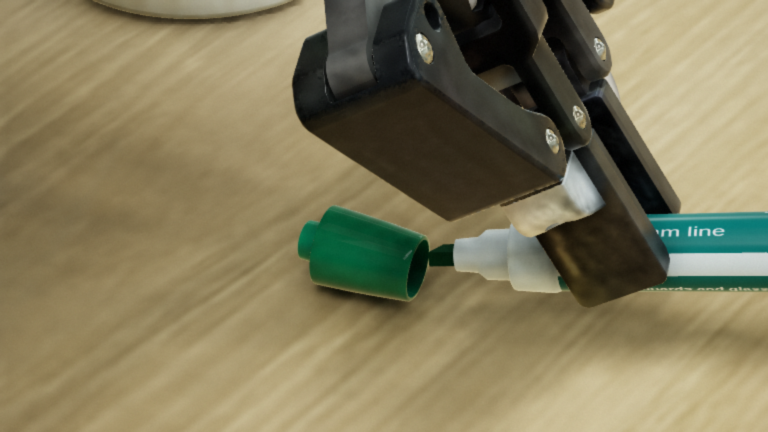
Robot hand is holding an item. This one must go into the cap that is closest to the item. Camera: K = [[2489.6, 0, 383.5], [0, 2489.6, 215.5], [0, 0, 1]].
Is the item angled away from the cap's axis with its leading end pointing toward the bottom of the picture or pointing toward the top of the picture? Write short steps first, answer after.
Leading end at (429, 257)
50 mm back along its center line: (651, 254)
If it were straight, that would be at (643, 312)
The difference has a component of 57.9 px toward the top of the picture
At about 4.57 px/mm, that's 57.9 / 4.57 = 12.7 mm
Its rear end leans asin(12.7 / 50) = 15° that way, so its leading end points toward the bottom of the picture
So: Down
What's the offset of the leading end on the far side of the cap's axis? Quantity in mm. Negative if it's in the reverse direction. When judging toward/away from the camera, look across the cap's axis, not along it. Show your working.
Leading end at (429, 257), cap at (417, 268)
Gap along the axis ≈ 4.3 mm
Pushed straight in, it lands at (412, 252)
Its miss has a component of 9.8 px to the near side
Scale that way ≈ 1.23 px/mm
Offset = 9.8 / 1.23 = 8.0 mm
So: -8.0
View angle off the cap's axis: 74°
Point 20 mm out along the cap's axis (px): (500, 290)
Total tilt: 15°
